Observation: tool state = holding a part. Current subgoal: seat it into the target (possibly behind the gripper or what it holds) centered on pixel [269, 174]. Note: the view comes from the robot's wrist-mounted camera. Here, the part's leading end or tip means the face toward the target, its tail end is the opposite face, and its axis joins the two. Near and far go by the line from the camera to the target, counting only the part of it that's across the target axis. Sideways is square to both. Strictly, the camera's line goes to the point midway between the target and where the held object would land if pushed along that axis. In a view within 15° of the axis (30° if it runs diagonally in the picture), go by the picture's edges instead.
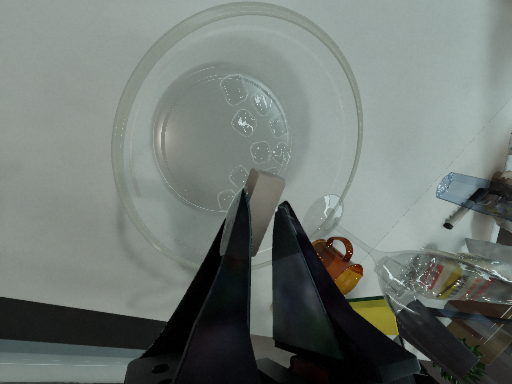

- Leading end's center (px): (251, 210)
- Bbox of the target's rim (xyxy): [122, 15, 359, 269]
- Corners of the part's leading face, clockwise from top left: (251, 166), (279, 175), (250, 247), (223, 244)
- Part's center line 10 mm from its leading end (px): (256, 219)
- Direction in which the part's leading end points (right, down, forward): [-0.34, -0.36, 0.87]
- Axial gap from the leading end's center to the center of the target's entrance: 3 mm
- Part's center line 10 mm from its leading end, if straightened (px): (257, 219)
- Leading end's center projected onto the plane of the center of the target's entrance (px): (249, 208)
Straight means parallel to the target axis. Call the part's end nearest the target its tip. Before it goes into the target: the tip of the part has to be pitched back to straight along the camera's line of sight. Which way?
Toward the lens
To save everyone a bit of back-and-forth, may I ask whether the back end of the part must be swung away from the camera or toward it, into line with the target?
Away
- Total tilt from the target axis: 4°
